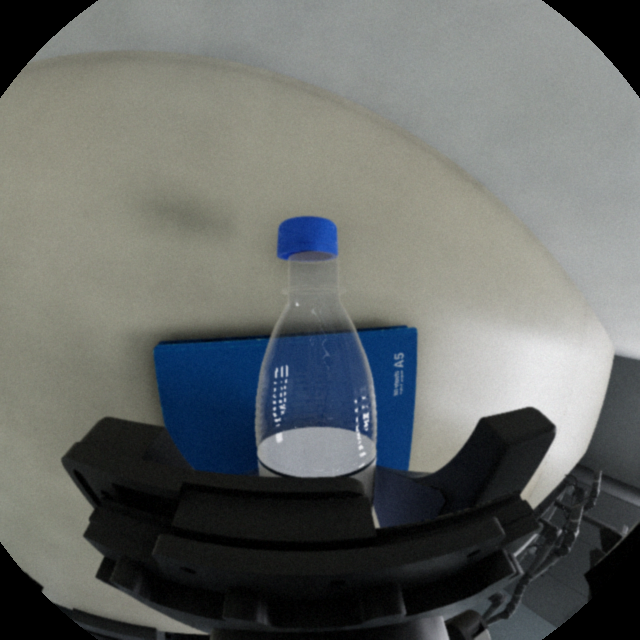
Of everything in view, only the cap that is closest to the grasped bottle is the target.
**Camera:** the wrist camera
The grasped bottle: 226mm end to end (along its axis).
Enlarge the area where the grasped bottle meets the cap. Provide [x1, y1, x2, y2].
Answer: [190, 200, 430, 440]
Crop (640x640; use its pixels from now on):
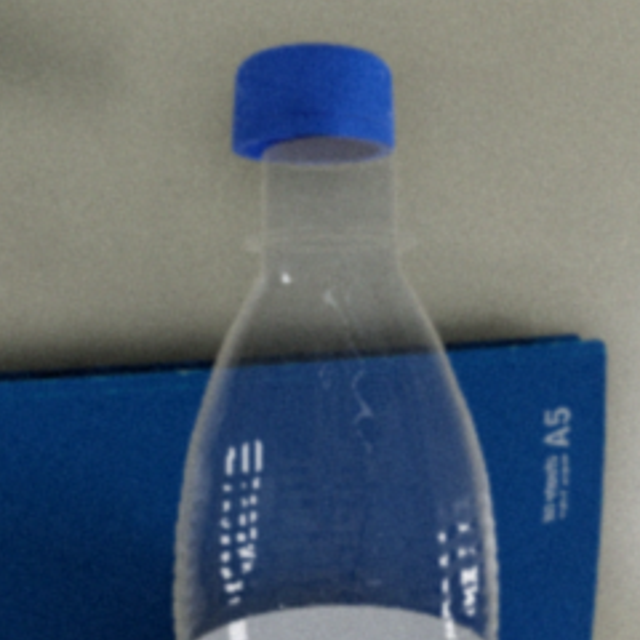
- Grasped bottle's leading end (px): (329, 155)
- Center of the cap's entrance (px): (313, 150)
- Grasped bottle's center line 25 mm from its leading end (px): (331, 286)
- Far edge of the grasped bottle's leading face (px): (328, 170)
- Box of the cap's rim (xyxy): [245, 136, 380, 162]
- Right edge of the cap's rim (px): (381, 150)
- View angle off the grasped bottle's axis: 75°
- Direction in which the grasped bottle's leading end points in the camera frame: [-0.02, -1.00, 0.03]
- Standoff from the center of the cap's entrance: 1.5 mm
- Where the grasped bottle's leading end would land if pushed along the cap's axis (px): (329, 147)
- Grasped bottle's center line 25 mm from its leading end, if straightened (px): (329, 287)
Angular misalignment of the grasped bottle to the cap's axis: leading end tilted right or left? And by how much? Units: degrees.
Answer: Left, 1°
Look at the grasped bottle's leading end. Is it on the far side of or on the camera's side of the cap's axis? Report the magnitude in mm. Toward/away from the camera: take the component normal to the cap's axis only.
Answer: Hard to tell from this view: probably between 6.0 mm to the camera's side and 6.0 mm to the far side. A closer look or another angle would help.
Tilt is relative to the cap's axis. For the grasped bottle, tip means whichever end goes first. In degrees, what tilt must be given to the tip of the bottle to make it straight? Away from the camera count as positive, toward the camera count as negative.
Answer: -4°
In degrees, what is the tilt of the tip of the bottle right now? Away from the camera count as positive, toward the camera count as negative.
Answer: +4°
